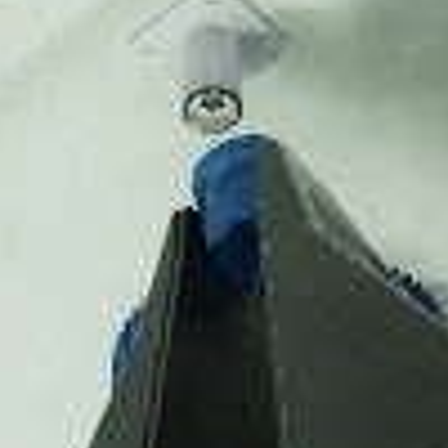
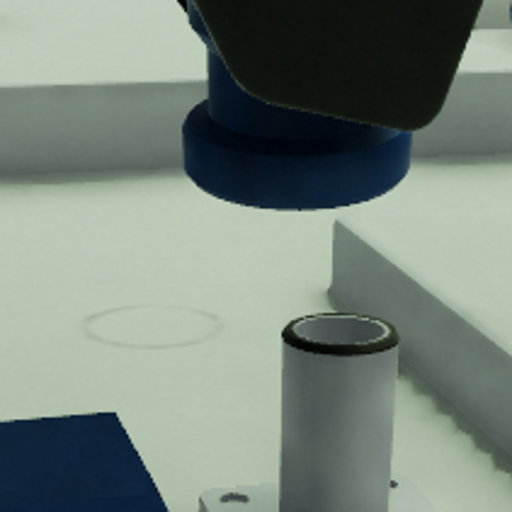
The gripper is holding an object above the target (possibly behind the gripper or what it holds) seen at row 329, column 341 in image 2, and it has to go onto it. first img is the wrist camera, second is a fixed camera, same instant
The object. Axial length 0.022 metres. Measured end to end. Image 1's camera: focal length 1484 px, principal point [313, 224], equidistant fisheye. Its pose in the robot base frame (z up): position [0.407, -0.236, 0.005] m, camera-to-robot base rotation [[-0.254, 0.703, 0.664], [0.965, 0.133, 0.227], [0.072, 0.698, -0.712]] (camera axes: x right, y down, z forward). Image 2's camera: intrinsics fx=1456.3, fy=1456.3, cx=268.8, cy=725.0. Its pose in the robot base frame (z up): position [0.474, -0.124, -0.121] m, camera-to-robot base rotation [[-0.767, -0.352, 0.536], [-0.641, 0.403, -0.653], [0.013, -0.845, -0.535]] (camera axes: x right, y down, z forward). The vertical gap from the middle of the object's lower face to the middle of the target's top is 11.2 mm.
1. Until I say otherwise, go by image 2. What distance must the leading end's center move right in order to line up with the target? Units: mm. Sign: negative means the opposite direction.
+3.3
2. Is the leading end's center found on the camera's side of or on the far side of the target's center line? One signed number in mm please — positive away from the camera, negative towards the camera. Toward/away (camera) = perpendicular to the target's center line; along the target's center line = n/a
-2.9
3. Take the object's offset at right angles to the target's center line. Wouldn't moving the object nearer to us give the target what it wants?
No
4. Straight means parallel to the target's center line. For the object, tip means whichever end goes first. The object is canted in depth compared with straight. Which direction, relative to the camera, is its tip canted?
Away from the camera
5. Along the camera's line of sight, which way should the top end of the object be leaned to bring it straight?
Away from the camera
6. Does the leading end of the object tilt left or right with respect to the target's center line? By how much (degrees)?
Right, 1°
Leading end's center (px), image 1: [244, 175]
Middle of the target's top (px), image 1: [212, 112]
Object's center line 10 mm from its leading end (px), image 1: [257, 224]
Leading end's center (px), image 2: [296, 171]
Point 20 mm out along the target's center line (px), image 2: [353, 16]
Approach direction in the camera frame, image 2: [-0.01, 0.84, 0.53]
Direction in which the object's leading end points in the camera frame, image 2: [0.00, 0.77, 0.64]
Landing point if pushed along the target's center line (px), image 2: [292, 340]
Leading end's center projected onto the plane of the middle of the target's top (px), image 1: [241, 121]
